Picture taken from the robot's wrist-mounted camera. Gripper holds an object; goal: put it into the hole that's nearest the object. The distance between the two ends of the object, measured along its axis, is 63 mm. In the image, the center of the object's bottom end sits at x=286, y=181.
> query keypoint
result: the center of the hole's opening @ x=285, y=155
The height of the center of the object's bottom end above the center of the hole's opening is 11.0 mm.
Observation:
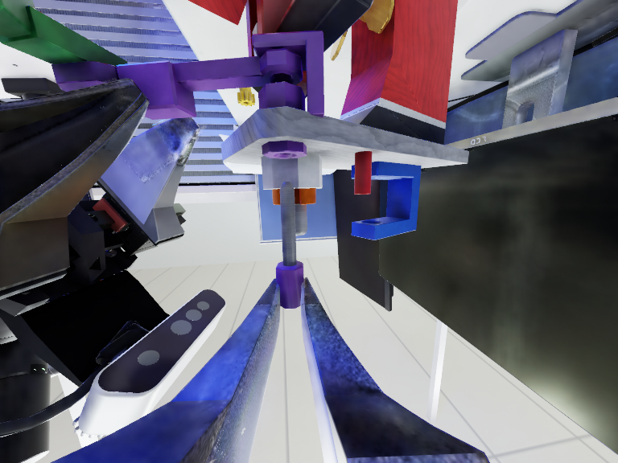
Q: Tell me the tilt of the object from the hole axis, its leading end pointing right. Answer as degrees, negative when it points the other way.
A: 1

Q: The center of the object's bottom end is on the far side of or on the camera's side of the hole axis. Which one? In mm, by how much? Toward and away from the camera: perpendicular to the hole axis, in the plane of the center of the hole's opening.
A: Hard to tell from this view: somewhere between 0 mm and 11 mm to the far side. A closer look or another angle would help.

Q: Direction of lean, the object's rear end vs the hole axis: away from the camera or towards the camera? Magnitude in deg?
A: 0°

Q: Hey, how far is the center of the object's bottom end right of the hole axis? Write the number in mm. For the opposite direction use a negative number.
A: 0
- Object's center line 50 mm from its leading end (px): x=290, y=279
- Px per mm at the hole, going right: 2.3
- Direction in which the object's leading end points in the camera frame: [-0.02, -0.98, -0.19]
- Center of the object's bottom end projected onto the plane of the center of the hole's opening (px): x=285, y=157
